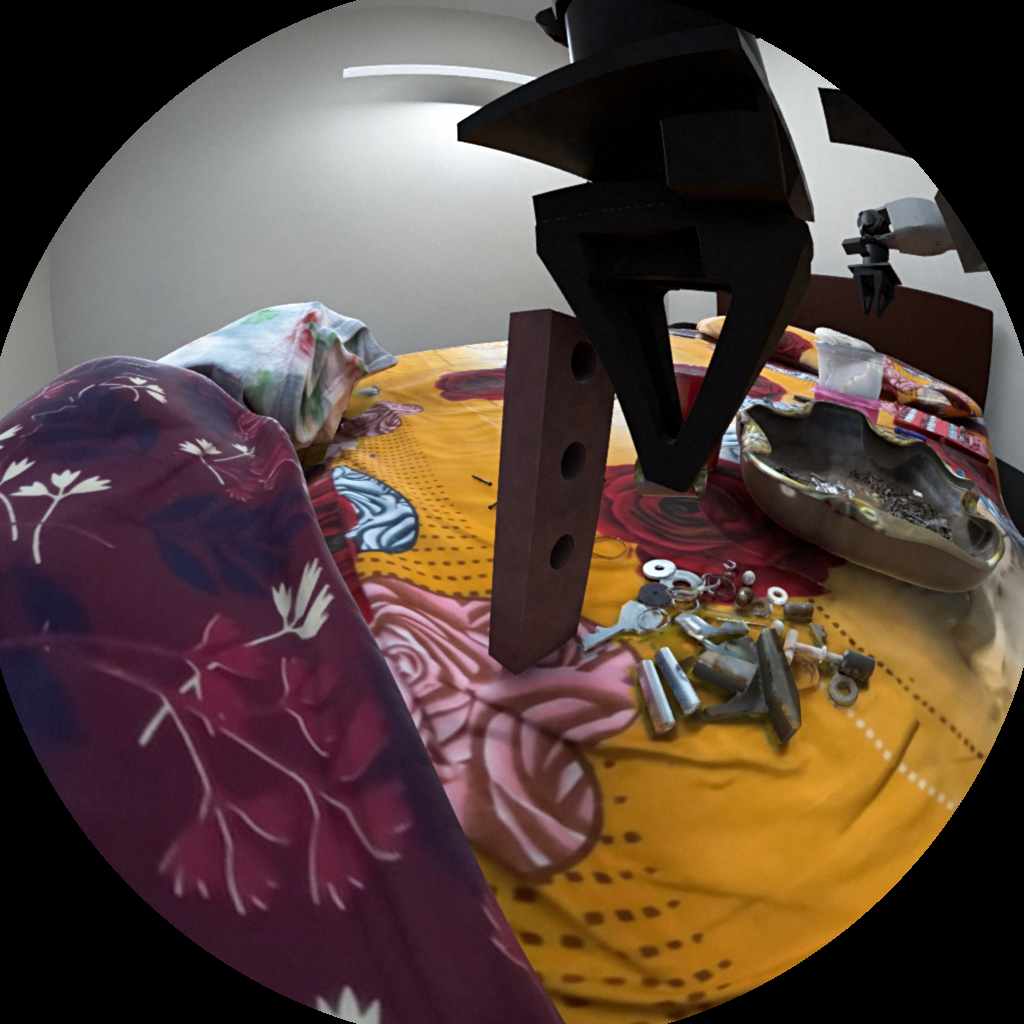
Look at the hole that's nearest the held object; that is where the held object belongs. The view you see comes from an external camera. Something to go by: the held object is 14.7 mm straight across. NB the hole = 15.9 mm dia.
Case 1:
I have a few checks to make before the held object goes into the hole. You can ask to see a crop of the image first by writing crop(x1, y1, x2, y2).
crop(520, 400, 660, 540)
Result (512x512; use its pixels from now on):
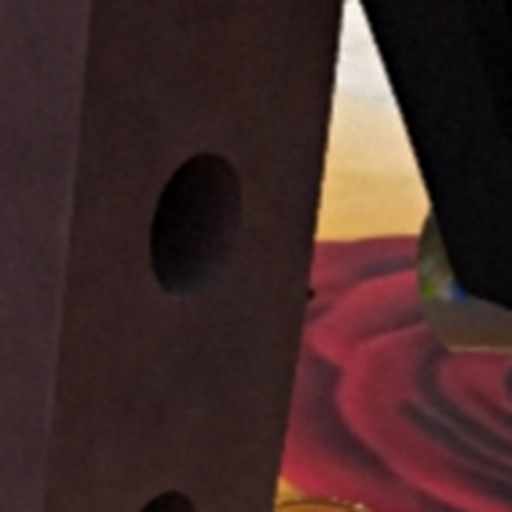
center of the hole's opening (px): (197, 226)
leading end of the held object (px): (456, 270)
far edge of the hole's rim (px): (238, 236)
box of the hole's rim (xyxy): [149, 152, 241, 300]
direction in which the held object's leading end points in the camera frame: [-0.64, -0.05, 0.76]
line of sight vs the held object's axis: 61 degrees
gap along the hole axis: 30.2 mm
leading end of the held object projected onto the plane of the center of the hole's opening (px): (199, 201)

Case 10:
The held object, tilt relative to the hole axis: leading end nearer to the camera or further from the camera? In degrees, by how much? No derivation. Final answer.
further, 7 degrees

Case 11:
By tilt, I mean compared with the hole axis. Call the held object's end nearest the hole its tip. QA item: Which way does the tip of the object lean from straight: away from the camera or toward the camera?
The tip leans 7° away from the camera.

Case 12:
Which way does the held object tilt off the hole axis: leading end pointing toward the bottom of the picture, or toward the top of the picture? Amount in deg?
down, 14 degrees

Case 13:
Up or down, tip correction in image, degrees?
Up 14°

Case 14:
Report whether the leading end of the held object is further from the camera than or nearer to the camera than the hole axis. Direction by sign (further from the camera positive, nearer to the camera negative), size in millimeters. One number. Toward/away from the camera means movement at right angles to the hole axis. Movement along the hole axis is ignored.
-0.7

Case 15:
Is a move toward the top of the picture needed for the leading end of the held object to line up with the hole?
no

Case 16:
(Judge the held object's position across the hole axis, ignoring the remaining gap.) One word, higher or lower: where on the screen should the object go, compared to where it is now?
lower
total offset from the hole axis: 2.7 mm
